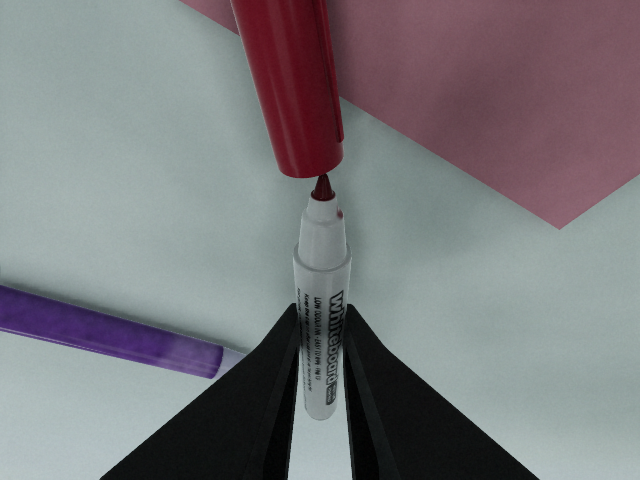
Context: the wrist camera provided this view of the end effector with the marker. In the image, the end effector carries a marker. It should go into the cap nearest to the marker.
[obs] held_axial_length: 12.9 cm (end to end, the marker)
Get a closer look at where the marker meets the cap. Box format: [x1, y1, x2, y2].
[250, 110, 420, 280]
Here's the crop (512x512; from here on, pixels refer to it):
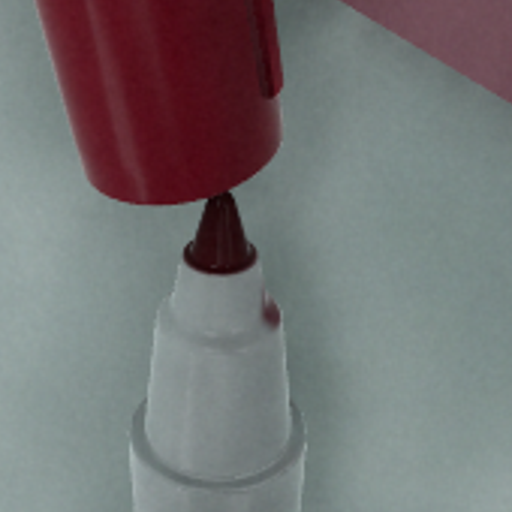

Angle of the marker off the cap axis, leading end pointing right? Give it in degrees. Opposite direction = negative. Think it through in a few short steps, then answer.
Leading end at x=221, y=184
30 mm back along its center line: x=217, y=464
If it were straight, that would be at x=272, y=446
The difference has a component of 57.9 px left
At about 10.43 px/mm, that's 57.9 / 10.43 = 5.6 mm
Its back end leans asin(5.6 / 30) = 11° that way, so its leading end points right
Final answer: +11

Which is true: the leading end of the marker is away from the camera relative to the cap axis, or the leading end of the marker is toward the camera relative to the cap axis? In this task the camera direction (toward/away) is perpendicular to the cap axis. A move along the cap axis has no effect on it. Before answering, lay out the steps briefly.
Leading end at x=221, y=184, cap at x=182, y=146
Gap along the axis ≈ 1.9 mm
Pushed straight in, it lands at x=217, y=163
Its miss has a component of 23.4 px toward the camera
Scale that way ≈ 7.09 px/mm
Offset = 23.4 / 7.09 = 3.3 mm
Final answer: Toward

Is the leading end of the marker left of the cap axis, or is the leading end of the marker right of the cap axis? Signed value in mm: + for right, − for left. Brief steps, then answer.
Leading end at x=221, y=184, cap at x=182, y=146
Gap along the axis ≈ 1.9 mm
Pushed straight in, it lands at x=217, y=163
Its miss has a component of 30.0 px right
Scale that way ≈ 13.37 px/mm
Offset = 30.0 / 13.37 = 2.2 mm
Final answer: +2.2
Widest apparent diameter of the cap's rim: 180 px
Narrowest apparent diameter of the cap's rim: 94 px
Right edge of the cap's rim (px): x=272, y=127
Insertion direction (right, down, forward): [-0.17, -0.69, -0.70]
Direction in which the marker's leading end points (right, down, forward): [0.01, -0.75, -0.66]
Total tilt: 11 degrees
